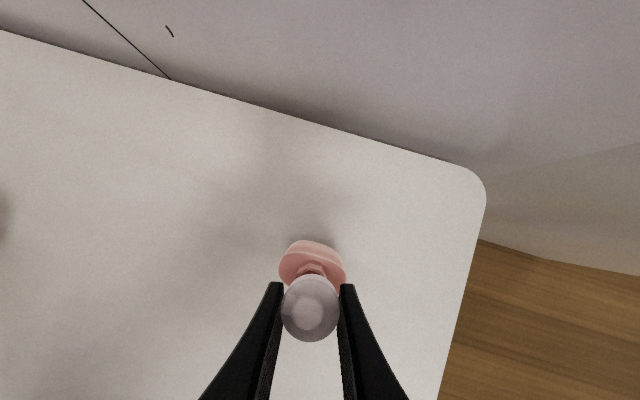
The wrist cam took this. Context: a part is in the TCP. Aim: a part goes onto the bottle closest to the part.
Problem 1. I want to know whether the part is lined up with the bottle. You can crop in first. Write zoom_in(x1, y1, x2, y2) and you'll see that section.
zoom_in(250, 250, 360, 360)
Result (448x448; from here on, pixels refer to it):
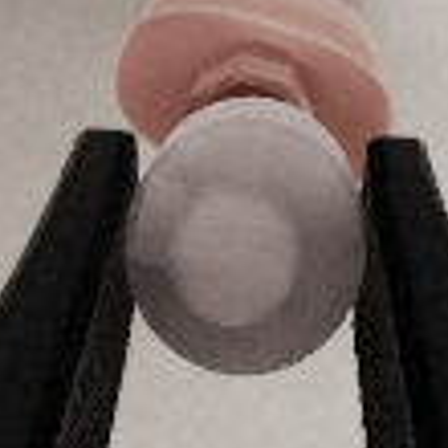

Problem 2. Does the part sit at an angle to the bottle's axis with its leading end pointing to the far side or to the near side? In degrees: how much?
Far side, 4°

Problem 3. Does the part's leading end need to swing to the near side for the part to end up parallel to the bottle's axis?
Yes

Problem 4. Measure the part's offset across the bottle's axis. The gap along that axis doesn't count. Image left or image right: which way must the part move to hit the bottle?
Image left

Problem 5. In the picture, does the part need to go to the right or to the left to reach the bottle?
It needs to go to the left.

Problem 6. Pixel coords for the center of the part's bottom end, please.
(250, 205)

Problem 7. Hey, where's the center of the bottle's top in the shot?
(246, 142)

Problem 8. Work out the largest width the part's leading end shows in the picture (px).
226 px

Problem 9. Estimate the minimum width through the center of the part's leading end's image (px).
213 px

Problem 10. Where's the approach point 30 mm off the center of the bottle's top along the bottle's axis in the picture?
(233, 223)

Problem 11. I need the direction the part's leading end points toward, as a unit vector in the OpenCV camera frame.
[0.01, 0.14, 0.99]

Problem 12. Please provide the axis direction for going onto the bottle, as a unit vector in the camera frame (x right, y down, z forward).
[0.00, 0.07, 1.00]

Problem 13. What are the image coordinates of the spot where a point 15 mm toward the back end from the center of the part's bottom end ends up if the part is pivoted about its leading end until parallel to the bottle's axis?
(244, 260)

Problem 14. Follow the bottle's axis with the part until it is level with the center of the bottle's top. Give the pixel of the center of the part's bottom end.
(257, 146)

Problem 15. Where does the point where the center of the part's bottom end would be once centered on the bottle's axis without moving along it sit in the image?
(236, 201)
